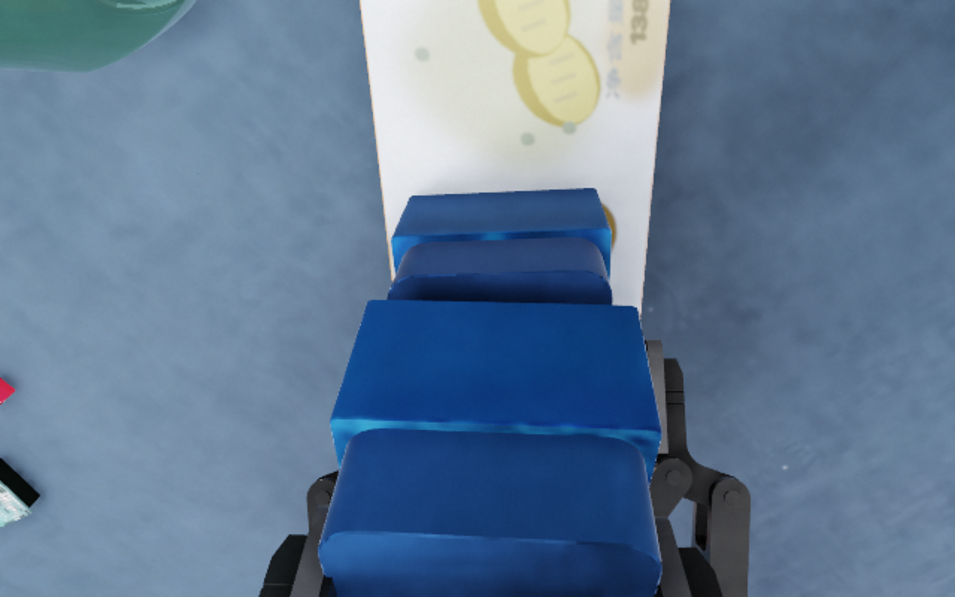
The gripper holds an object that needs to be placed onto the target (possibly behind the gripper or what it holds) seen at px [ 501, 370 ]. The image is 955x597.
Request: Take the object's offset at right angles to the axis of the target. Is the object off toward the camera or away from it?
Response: away
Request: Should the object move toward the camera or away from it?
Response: toward
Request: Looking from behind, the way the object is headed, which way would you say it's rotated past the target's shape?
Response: Clockwise.
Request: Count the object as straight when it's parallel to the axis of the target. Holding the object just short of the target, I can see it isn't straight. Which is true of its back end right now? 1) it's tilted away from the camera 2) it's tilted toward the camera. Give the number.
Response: 1
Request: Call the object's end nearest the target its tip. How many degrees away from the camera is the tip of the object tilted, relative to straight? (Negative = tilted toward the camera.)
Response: -10.9°
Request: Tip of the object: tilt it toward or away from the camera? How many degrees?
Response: Away, 10.9°
